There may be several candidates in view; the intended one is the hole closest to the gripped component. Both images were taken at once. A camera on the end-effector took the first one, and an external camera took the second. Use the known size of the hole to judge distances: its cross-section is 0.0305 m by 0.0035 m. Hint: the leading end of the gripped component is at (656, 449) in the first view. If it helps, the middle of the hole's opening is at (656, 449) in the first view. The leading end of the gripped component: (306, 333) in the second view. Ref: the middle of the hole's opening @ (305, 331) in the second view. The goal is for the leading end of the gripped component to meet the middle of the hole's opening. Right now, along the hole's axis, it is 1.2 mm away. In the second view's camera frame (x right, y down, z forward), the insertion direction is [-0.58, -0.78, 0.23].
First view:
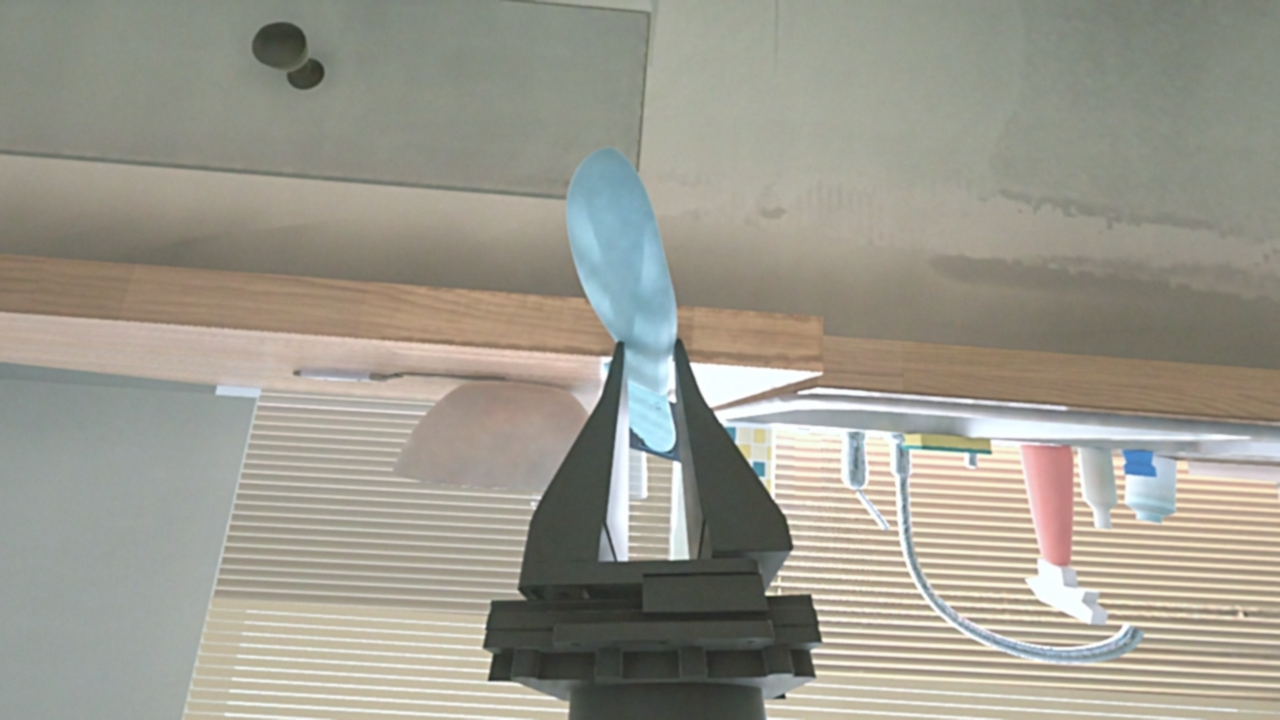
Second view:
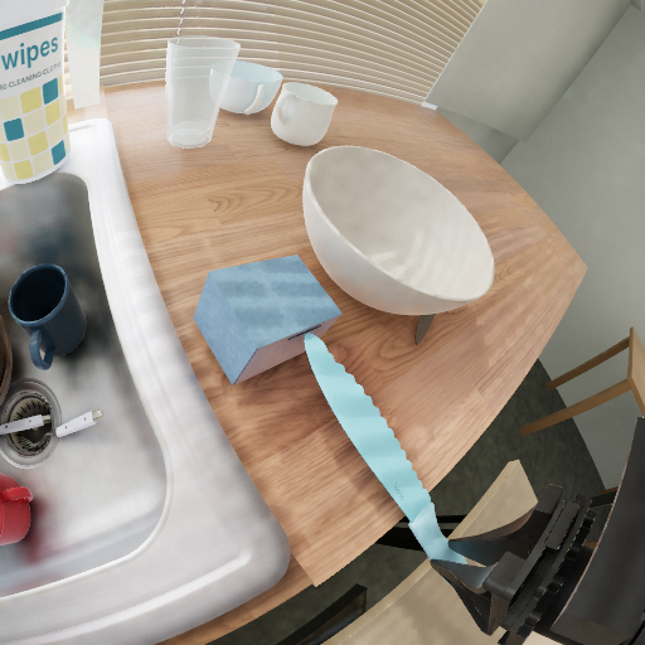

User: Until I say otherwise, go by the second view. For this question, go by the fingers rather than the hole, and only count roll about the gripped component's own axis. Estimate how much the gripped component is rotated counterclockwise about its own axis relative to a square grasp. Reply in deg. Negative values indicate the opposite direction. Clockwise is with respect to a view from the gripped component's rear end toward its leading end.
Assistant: -23
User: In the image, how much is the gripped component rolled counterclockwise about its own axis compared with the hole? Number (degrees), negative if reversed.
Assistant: -4
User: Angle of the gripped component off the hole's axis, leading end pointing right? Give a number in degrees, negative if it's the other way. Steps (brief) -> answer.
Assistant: Leading end at (306, 333)
50 mm back along its center line: (346, 400)
If it were straight, that would be at (353, 398)
The difference has a component of 6.9 px left
At about 1.6 px/mm, that's 6.9 / 1.6 = 4.3 mm
Its rear end leans asin(4.3 / 50) = 5° that way, so its leading end points right
Final answer: 5
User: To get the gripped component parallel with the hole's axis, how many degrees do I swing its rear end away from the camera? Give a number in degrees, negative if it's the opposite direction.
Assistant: -14
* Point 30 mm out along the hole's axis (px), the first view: (656, 451)
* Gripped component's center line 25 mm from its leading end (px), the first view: (655, 442)
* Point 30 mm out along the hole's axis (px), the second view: (333, 370)
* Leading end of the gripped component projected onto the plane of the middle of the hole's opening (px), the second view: (305, 332)
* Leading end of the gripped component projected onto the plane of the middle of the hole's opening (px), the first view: (656, 449)
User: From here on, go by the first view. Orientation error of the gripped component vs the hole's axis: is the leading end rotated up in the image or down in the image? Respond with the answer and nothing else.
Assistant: Down
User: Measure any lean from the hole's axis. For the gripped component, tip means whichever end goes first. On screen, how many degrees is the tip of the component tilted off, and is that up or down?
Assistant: 14°, down
